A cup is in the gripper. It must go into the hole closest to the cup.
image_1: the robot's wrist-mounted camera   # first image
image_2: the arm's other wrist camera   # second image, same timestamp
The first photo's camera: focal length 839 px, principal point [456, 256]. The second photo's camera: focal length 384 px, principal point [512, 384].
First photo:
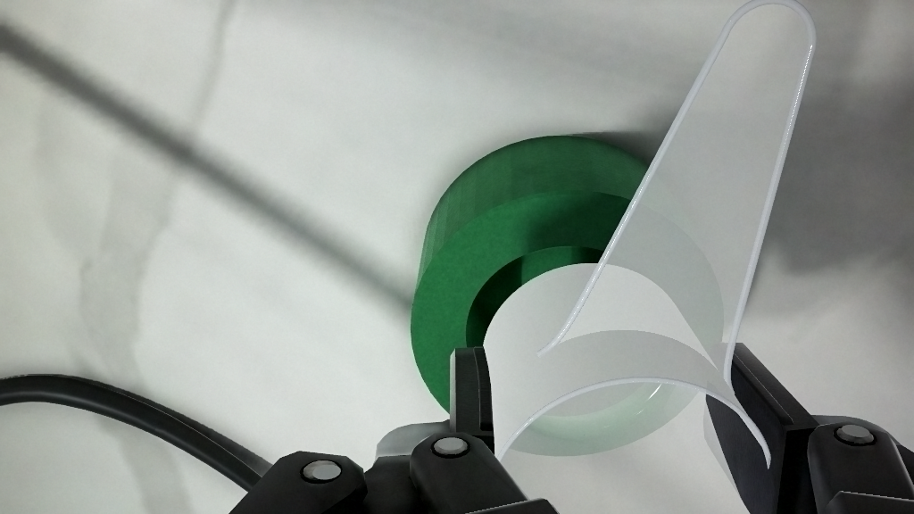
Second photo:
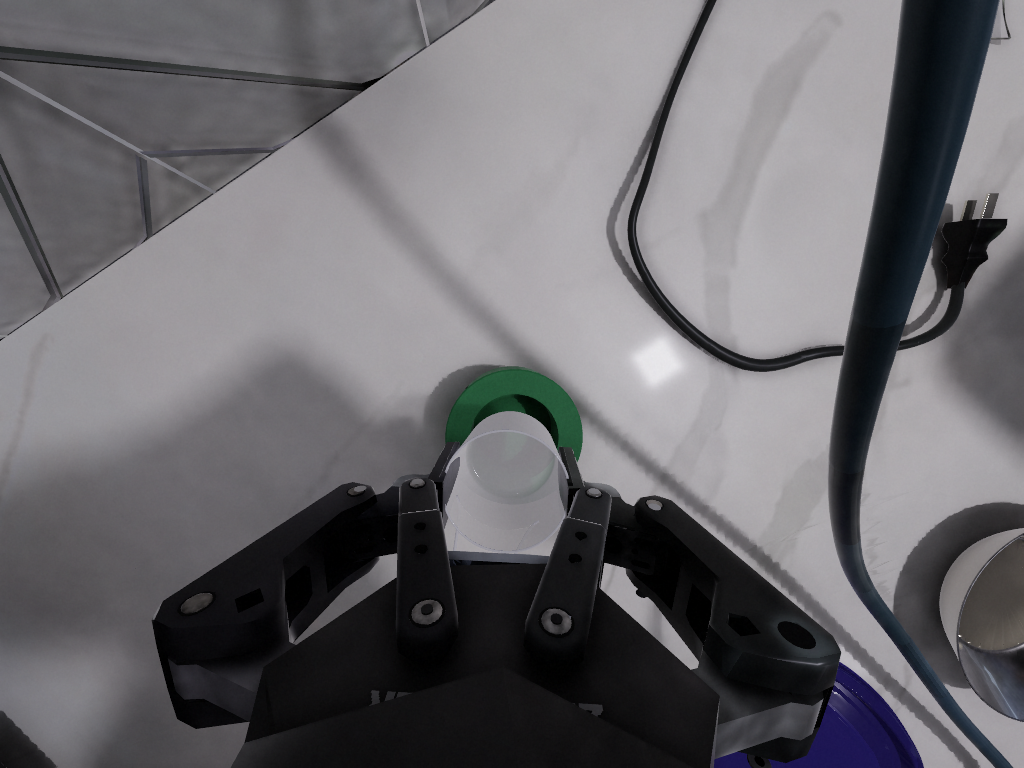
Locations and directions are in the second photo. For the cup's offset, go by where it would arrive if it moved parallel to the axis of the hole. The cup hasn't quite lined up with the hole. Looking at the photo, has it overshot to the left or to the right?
It has overshot to the left.

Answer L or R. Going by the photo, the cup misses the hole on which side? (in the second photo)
L

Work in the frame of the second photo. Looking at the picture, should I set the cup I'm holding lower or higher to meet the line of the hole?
higher

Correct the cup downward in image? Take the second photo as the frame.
No

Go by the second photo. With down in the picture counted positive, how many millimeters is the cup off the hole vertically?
4.7 mm

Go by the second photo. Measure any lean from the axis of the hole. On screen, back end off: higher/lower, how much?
Lower, 2°

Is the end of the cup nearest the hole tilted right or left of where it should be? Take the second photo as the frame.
right
